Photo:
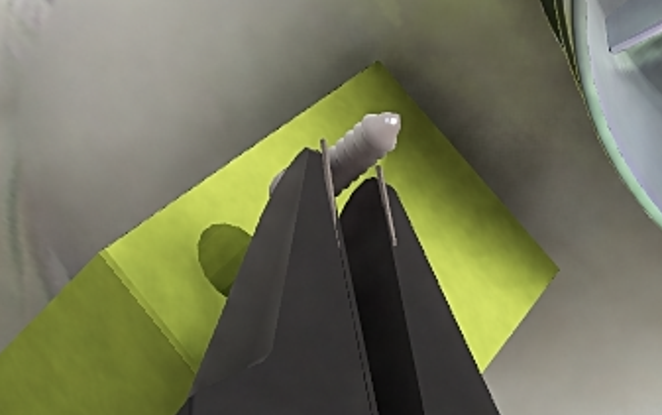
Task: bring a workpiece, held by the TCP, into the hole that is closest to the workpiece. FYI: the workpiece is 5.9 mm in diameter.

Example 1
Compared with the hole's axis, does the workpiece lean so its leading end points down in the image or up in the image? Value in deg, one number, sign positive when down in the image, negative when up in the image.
-1.3
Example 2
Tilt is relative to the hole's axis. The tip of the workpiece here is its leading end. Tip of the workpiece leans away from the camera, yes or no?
Yes
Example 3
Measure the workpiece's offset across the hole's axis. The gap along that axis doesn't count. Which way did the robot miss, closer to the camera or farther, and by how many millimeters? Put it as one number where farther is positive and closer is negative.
-5.6 mm
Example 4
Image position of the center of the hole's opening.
[236, 263]
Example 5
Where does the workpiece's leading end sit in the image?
[291, 209]
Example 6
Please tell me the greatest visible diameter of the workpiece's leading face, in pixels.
71
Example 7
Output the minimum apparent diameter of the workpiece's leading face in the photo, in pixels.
49
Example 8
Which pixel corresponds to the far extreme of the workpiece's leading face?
[309, 192]
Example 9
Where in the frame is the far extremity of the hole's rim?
[258, 242]
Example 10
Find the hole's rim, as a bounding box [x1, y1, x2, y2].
[197, 222, 273, 305]
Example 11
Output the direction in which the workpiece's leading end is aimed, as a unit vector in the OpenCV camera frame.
[-0.59, 0.61, 0.53]
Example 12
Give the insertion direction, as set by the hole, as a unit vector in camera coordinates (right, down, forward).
[-0.61, 0.65, 0.46]
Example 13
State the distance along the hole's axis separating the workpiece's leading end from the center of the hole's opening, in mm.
13.6
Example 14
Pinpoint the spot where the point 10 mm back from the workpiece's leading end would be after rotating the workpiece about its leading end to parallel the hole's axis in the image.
[362, 143]
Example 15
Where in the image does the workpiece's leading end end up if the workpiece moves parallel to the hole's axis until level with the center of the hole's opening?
[203, 291]
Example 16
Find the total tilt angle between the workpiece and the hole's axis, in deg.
4.4
